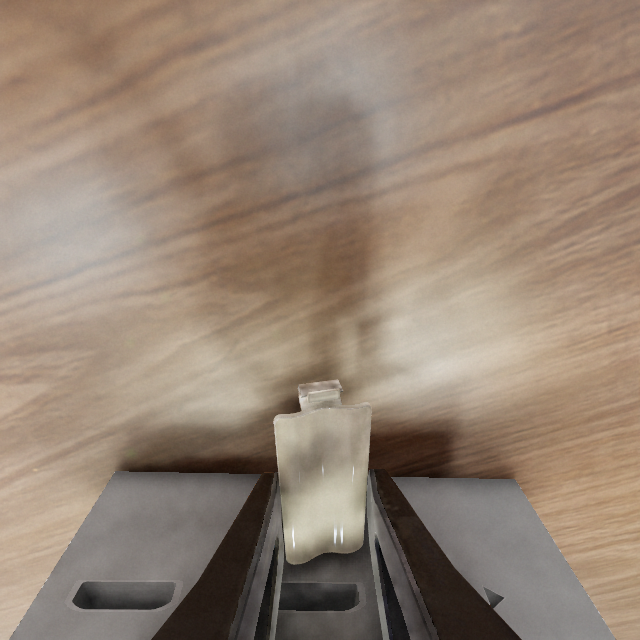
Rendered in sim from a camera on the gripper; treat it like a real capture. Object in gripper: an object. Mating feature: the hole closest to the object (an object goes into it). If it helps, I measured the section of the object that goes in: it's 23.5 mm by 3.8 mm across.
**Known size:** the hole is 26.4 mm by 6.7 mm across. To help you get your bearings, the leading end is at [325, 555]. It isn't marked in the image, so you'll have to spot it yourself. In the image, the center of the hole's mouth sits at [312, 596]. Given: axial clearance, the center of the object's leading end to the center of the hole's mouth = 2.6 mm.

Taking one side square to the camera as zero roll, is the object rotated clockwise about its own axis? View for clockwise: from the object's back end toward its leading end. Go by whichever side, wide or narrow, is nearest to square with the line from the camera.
no
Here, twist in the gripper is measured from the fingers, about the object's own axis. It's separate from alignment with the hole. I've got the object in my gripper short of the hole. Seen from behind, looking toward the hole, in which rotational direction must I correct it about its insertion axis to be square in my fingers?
Clockwise
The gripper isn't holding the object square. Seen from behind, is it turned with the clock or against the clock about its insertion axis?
It's turned against the clock.
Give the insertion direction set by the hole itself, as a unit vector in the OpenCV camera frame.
[-0.05, 0.90, 0.42]
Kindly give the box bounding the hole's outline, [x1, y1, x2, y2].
[264, 583, 359, 610]
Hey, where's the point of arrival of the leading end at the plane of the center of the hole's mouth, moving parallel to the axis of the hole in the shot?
[324, 561]
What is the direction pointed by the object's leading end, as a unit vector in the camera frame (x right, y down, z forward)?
[0.01, 0.90, 0.43]
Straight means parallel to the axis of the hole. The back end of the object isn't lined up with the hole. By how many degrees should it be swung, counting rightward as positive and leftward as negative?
+4°
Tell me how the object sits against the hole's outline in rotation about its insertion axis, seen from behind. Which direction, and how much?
Counterclockwise, 10 degrees
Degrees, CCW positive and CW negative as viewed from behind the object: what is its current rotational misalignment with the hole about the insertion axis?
10°
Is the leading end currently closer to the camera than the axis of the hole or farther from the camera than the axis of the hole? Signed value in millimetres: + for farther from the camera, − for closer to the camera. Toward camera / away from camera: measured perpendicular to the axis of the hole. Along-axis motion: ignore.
10
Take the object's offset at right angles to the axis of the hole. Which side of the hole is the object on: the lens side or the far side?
the far side
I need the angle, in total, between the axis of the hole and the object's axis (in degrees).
4°
